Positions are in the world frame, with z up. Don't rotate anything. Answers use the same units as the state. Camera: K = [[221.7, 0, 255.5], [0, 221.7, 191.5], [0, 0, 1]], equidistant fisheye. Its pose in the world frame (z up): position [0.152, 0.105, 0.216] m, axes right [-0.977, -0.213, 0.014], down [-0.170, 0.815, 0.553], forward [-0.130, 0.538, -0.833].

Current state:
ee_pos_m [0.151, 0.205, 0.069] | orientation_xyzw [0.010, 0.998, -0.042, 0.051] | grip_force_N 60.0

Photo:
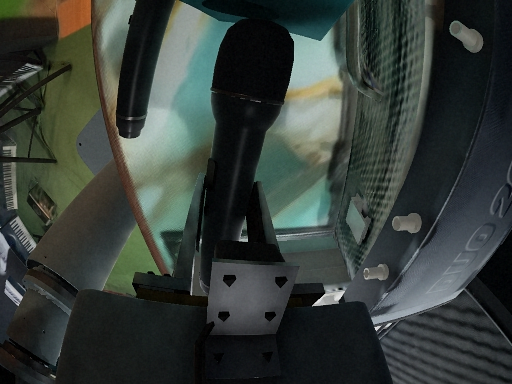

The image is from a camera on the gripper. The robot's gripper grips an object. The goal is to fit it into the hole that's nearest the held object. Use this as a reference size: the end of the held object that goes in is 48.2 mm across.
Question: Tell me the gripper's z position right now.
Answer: 0.069
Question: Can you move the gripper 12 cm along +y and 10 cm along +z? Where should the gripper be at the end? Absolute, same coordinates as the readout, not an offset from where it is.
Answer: [0.151, 0.325, 0.169]
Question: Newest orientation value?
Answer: [0.010, 0.998, -0.042, 0.051]
